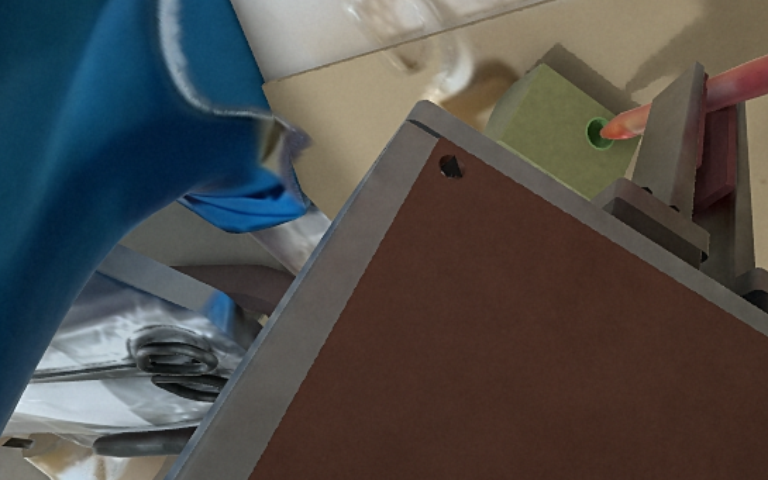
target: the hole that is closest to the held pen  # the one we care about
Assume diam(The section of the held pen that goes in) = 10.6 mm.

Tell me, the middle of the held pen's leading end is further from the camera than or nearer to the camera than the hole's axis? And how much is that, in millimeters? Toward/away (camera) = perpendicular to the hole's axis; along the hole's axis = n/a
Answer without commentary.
0.9 mm nearer

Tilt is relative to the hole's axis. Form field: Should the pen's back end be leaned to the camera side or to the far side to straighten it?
The back end should be leaned 5° to the far side.

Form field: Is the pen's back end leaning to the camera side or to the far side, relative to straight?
The back end leans 5° to the camera side.

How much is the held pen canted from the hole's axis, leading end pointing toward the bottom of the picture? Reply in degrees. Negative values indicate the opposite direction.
-1

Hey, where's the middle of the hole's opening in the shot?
[600, 133]

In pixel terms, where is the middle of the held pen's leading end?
[604, 133]

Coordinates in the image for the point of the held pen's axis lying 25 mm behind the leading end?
[632, 123]

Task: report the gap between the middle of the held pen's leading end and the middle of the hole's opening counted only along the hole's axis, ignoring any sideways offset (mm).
4.3

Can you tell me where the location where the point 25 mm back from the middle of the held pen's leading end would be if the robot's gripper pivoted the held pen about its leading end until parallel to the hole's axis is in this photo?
[636, 119]

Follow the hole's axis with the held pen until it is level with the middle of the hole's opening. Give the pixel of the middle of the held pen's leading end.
[599, 135]

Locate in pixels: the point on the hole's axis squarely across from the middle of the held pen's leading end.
[605, 131]
